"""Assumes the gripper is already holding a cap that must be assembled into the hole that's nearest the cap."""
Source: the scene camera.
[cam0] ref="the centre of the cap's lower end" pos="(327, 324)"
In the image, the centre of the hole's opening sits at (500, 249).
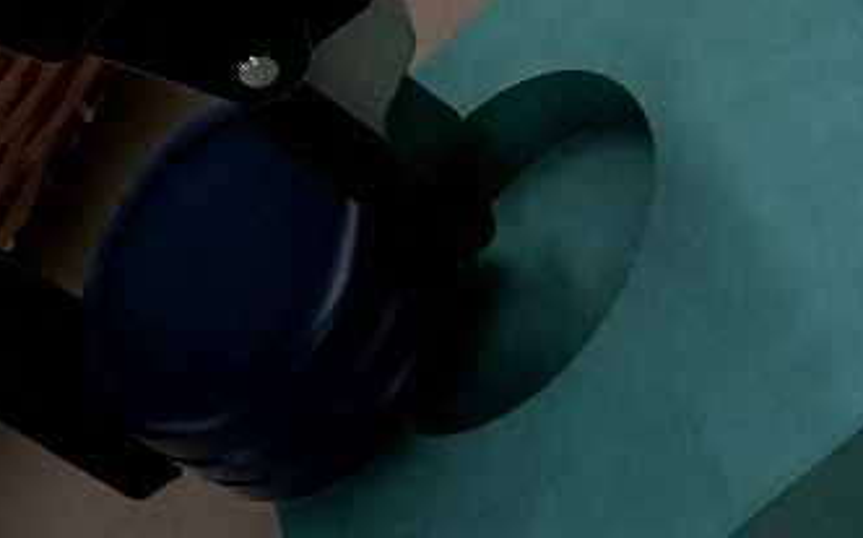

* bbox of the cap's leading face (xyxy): [182, 150, 480, 504]
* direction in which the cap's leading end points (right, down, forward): [0.61, 0.47, 0.64]
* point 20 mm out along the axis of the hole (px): (379, 167)
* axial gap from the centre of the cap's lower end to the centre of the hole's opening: 3.9 mm
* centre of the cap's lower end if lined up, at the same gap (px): (477, 233)
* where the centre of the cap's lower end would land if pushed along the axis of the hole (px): (351, 339)
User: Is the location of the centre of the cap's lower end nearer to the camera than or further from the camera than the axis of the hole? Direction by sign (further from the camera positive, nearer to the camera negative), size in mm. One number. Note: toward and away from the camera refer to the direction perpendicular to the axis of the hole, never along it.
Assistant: 15.0
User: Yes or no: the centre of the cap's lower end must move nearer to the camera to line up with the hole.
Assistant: yes
